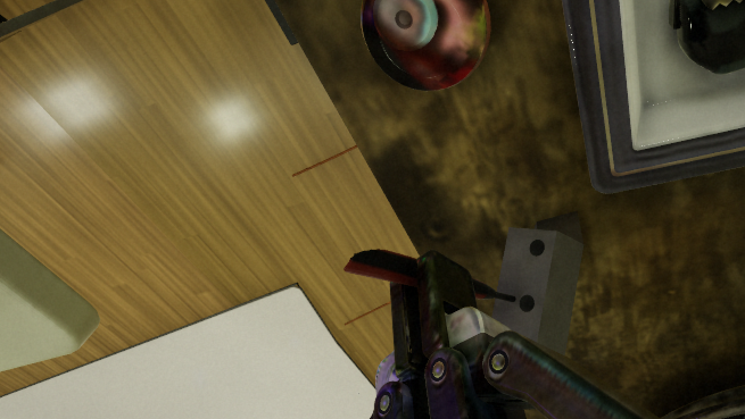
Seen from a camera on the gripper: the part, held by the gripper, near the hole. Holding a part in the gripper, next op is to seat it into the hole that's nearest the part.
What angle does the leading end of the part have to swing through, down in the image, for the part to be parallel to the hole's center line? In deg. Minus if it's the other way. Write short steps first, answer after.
Leading end at x=513, y=299
50 mm back along its center line: x=438, y=281
If it were straight, that would be at x=437, y=282
The difference has a component of 1.5 px up in the image
At about 2.92 px/mm, that's 1.5 / 2.92 = 0.5 mm
Its tail end leans asin(0.5 / 50) = 1° that way, so its leading end points down in the image
=> -1
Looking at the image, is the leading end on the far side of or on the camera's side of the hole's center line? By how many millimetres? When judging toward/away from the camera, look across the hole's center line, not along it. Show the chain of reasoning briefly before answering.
Leading end at x=513, y=299, hole at x=526, y=303
Gap along the axis ≈ 0.0 mm
Pushed straight in, it lands at x=513, y=299
Its miss has a component of 14.3 px away from the camera
Scale that way ≈ 2.04 px/mm
Offset = 14.3 / 2.04 = 7.0 mm
=> 7.0 mm to the far side
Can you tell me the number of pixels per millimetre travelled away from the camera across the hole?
2.1
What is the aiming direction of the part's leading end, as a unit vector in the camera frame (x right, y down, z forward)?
[0.58, 0.22, 0.78]
